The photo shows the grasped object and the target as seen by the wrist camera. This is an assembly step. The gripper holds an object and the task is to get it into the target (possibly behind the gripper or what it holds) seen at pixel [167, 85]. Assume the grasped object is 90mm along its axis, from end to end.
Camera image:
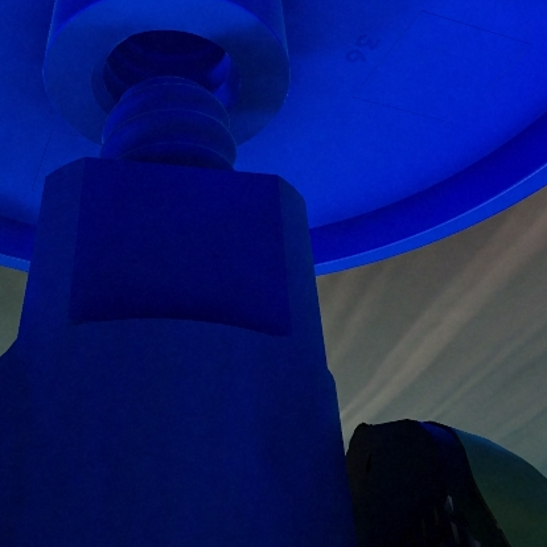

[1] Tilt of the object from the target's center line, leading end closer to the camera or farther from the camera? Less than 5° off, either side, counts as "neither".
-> neither
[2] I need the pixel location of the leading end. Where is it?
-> (168, 109)
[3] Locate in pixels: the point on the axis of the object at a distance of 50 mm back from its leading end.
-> (160, 402)
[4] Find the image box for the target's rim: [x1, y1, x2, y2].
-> [93, 29, 240, 132]
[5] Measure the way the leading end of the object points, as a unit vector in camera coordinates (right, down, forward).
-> [0.02, -0.76, 0.65]
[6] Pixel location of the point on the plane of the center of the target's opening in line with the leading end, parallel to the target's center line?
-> (169, 85)
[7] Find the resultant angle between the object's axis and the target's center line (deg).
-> 1°
